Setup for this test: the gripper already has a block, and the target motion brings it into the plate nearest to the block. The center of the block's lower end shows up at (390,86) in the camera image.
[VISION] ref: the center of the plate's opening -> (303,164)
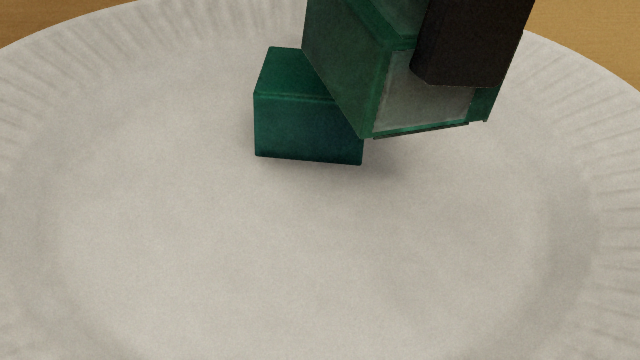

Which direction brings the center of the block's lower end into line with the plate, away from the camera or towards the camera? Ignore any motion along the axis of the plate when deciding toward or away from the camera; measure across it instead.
Towards

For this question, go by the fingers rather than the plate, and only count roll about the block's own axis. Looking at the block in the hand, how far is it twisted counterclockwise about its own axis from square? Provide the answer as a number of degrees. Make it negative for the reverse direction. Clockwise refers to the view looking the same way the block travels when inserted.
-1

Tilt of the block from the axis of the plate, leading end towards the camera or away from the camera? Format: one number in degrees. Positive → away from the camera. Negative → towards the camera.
4

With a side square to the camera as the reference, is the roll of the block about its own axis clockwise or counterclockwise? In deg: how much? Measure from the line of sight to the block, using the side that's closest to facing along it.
Counterclockwise, 35°

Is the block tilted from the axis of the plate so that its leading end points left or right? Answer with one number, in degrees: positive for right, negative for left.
-6

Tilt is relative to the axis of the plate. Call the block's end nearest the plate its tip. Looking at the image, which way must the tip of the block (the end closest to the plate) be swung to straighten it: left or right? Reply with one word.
right
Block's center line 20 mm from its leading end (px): (407,19)
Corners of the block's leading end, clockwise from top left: (299,51), (414,40), (488,124), (359,144)
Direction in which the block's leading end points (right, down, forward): [-0.14, 0.72, 0.68]
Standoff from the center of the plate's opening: 23.9 mm
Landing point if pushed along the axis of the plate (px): (380,157)
